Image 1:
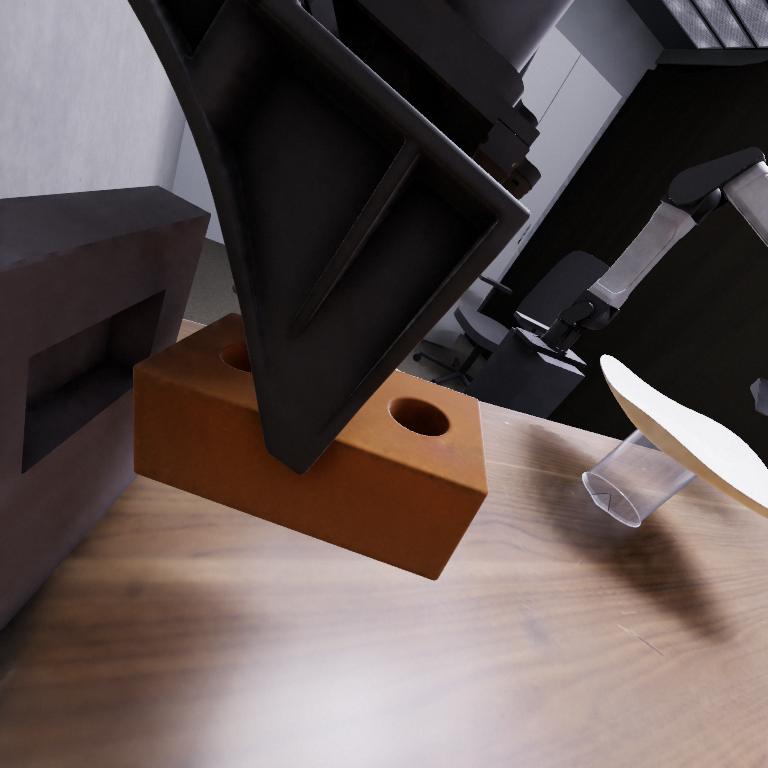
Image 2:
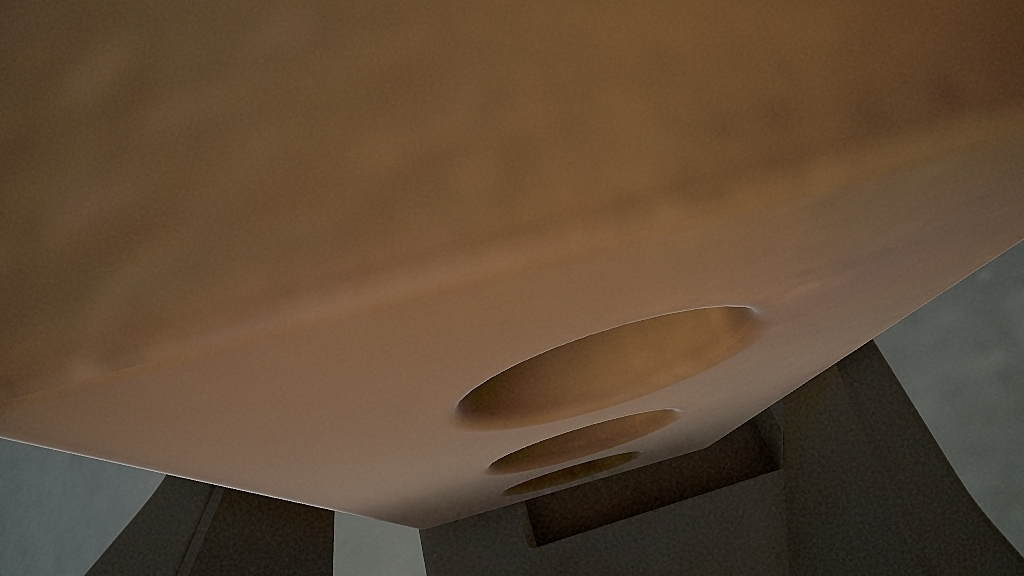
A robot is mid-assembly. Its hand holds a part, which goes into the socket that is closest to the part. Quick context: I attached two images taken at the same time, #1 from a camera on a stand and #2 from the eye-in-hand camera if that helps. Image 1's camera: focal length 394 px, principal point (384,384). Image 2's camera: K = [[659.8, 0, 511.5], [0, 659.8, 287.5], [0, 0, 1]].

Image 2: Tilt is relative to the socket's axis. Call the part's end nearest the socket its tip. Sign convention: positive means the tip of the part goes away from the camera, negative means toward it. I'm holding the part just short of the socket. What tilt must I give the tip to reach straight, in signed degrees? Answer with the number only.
-11
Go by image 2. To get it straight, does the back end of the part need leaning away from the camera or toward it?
Away from the camera
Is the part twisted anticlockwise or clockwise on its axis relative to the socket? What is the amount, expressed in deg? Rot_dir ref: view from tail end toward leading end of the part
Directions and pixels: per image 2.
1 degree clockwise
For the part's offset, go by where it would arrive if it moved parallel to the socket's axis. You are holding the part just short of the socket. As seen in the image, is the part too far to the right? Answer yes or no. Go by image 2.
No
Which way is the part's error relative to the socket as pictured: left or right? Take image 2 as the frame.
Left
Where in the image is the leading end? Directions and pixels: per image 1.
(186,383)
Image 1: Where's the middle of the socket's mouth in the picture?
(102,370)
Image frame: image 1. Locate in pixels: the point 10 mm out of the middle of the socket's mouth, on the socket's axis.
(135,384)
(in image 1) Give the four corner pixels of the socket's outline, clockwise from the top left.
(28,357), (166,288), (144,377), (21,475)
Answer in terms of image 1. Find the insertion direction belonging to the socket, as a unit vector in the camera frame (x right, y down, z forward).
[-0.88, -0.44, -0.17]
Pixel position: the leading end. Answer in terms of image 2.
(536,385)
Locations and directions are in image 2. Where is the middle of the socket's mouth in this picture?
(627,414)
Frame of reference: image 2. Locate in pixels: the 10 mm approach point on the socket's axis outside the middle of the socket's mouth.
(624,396)
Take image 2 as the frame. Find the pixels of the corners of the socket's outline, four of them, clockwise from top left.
(482,372), (712,296), (798,463), (528,550)
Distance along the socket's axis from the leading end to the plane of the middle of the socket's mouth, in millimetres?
19.0 mm
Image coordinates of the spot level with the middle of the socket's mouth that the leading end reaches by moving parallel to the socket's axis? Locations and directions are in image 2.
(551,419)
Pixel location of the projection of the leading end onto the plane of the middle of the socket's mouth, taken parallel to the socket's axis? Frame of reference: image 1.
(132,358)
